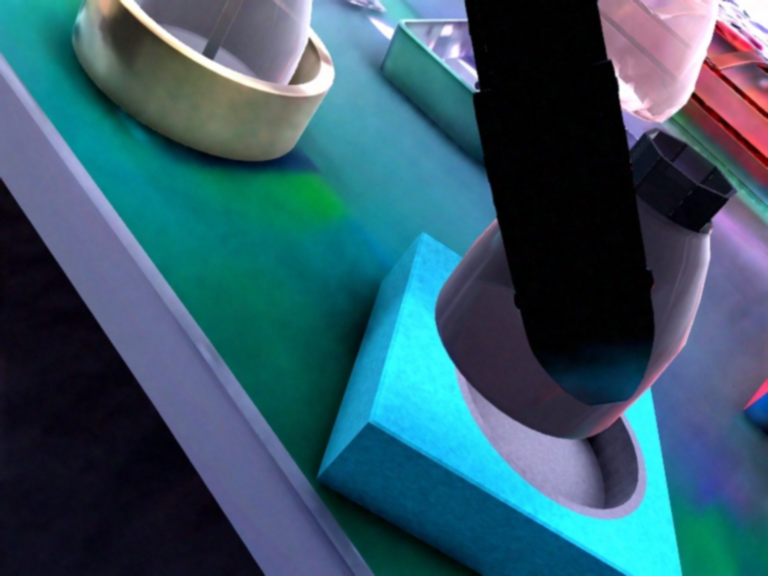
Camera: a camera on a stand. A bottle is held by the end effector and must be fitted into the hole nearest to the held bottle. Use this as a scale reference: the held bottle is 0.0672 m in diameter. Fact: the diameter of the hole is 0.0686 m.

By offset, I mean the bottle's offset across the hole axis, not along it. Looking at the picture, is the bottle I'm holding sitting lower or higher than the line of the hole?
higher
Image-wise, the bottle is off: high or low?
High
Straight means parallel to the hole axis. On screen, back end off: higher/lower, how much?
Higher, 3.4°
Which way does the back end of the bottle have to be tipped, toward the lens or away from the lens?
Away from the lens
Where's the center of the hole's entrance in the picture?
x=552, y=410
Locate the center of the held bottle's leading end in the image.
x=522, y=355
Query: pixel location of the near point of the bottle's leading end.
x=476, y=394
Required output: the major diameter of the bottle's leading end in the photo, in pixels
211
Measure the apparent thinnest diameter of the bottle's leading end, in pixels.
108
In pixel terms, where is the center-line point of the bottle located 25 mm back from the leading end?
x=569, y=302
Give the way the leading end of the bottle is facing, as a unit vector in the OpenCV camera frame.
[-0.46, 0.69, 0.55]
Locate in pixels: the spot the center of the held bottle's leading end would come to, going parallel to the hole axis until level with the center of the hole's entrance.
x=513, y=364
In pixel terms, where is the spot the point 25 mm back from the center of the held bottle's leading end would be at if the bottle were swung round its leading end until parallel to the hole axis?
x=573, y=304
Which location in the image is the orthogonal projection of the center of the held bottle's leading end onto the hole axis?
x=562, y=401
